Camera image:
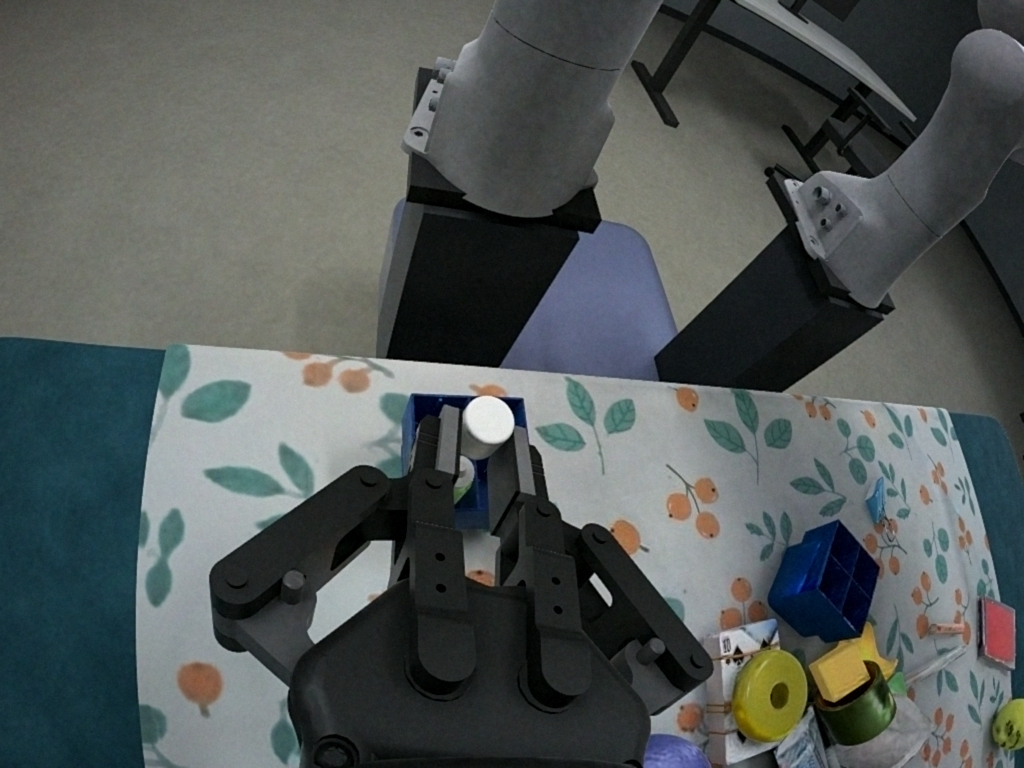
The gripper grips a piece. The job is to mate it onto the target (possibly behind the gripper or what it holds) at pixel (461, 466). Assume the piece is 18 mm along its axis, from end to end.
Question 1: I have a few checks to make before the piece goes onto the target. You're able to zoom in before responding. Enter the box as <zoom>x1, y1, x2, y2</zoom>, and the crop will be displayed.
<zoom>400, 380, 510, 490</zoom>
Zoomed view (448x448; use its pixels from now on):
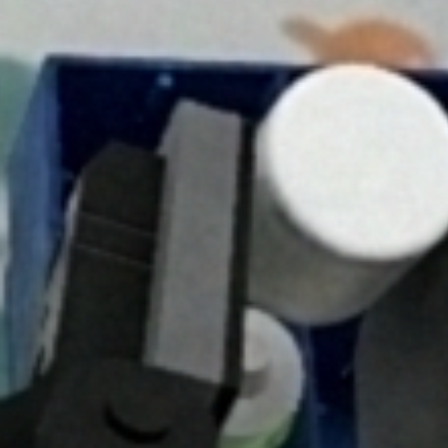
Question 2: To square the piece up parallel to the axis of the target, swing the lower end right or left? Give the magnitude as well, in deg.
Right, 2.2 degrees
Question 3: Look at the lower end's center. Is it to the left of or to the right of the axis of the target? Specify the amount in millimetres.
Left, 3.8 mm
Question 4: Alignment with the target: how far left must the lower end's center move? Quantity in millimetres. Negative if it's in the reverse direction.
-3.8
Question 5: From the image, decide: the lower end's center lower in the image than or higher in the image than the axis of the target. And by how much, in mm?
Lower, 1.4 mm
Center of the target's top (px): [250, 350]
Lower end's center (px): [304, 231]
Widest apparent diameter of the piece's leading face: 196 px
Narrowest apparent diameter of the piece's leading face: 174 px
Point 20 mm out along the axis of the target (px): [298, 285]
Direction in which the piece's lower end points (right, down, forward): [-0.36, 0.42, 0.83]
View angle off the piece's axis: 26.7 degrees
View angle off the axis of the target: 23.5 degrees
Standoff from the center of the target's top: 36.5 mm
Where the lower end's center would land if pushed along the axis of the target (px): [214, 359]
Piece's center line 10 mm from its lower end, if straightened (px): [334, 189]
